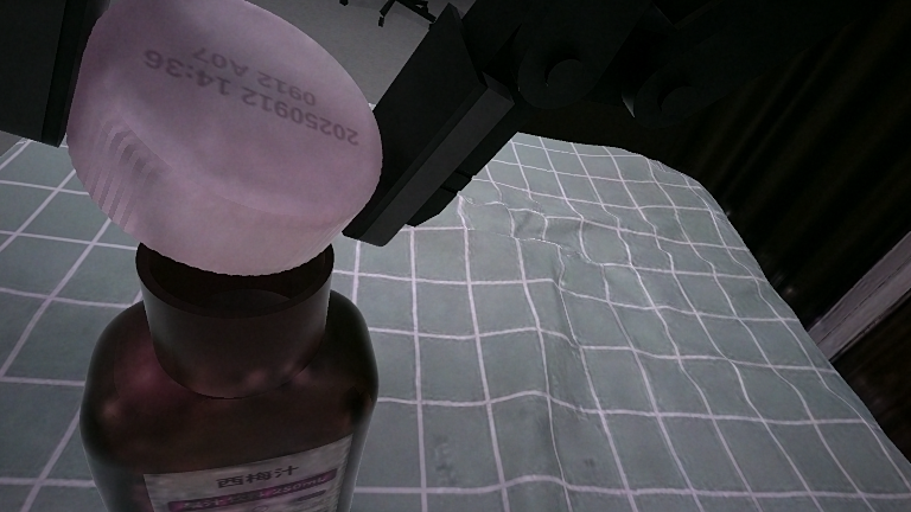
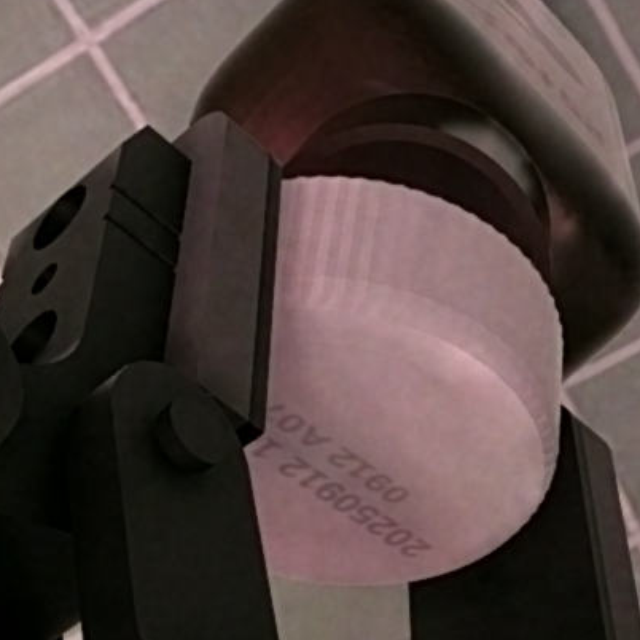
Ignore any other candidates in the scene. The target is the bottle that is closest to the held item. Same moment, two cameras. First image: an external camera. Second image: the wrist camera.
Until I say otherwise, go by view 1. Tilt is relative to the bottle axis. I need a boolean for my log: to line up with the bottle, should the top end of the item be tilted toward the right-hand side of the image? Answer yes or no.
no
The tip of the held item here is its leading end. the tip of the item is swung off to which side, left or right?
left
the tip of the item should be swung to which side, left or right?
right
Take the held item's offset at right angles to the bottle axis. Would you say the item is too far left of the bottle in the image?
Yes
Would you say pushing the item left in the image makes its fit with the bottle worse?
Yes
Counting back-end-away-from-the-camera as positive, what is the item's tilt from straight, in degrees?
-20 degrees
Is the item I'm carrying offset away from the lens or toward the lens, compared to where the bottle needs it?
It's offset toward the lens.
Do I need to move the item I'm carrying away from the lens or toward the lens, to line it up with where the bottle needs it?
I need to move it away from the lens.
